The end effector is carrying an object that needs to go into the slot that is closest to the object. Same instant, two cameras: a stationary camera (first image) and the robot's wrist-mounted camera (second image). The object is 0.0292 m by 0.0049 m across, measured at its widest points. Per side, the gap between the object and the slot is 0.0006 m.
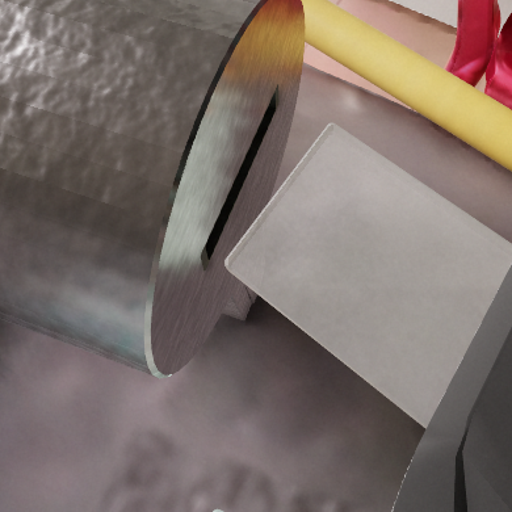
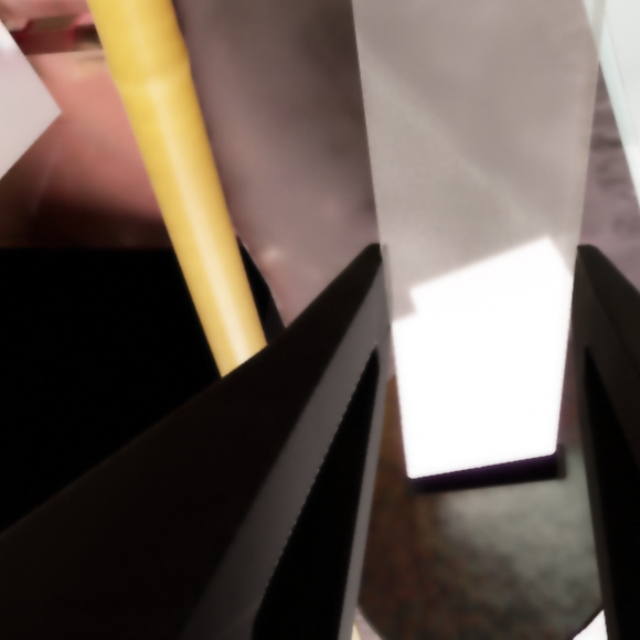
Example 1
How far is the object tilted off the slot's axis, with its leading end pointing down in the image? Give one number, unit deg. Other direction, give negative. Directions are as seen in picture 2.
5
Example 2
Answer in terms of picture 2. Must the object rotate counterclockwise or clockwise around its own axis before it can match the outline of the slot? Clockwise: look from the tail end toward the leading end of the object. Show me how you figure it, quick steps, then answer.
Across its leading end, its midline runs from [406, 466] to [552, 441]
Matched to the slot, that would run from [406, 452] to [555, 455]
So it's rolled about 11° counterclockwise
Answer: clockwise
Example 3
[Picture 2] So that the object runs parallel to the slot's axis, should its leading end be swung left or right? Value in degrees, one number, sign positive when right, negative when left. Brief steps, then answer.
Leading end at [480, 454]
50 mm back along its center line: [480, 289]
If it were straight, that would be at [383, 320]
The difference has a component of 91.4 px right
At about 6.13 px/mm, that's 91.4 / 6.13 = 14.9 mm
Its tail end leans asin(14.9 / 50) = 17° that way, so its leading end points left
Answer: 17
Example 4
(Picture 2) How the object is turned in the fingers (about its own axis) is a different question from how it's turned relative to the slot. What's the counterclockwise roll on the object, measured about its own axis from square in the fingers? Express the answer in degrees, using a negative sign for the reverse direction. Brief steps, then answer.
Across its leading end, its midline runs from [406, 466] to [552, 441]
Square in the fingers, that would run from [406, 453] to [554, 454]
So it's rolled about 10° counterclockwise
Answer: 10
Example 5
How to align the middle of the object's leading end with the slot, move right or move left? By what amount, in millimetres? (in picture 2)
left, 1.6 mm
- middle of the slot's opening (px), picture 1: [244, 170]
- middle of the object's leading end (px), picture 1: [280, 191]
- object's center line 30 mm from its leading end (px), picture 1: [433, 304]
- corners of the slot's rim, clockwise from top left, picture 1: [275, 90], [275, 109], [208, 261], [205, 246]
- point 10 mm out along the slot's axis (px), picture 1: [299, 187]
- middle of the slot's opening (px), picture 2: [483, 470]
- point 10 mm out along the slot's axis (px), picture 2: [468, 449]
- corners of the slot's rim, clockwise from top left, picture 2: [414, 463], [555, 445], [557, 478], [412, 494]
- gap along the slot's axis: 7.1 mm
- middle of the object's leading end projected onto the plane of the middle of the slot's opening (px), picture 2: [491, 468]
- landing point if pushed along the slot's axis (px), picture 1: [240, 179]
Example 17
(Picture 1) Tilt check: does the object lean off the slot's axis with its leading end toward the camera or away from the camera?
away
